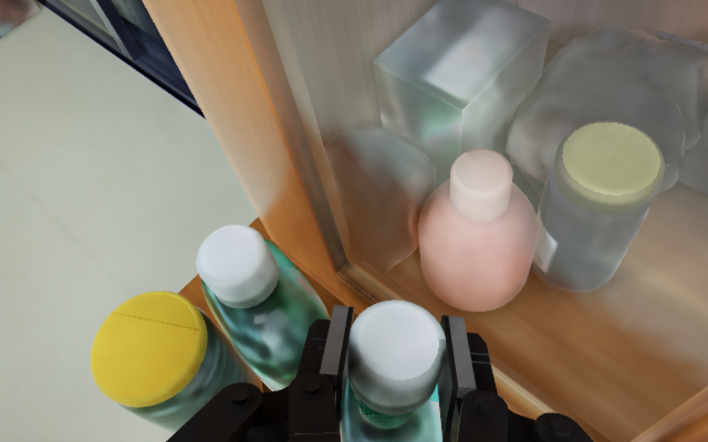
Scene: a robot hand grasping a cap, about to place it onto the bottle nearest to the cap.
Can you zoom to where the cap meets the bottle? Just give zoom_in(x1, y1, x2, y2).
zoom_in(330, 302, 470, 442)
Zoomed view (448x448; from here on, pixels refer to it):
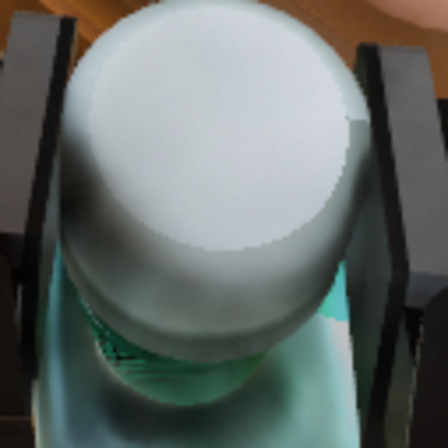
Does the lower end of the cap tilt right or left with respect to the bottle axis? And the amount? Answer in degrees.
Left, 10°
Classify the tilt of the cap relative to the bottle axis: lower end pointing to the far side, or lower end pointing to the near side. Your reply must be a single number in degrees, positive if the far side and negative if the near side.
-2
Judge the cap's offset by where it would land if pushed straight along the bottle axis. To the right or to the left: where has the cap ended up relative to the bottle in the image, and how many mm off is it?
To the right, 5.0 mm
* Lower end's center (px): (200, 216)
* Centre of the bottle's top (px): (166, 260)
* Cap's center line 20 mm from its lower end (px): (215, 140)
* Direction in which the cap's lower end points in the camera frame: [-0.02, 0.58, 0.81]
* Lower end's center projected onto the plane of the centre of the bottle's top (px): (211, 253)
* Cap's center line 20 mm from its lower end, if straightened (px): (183, 155)
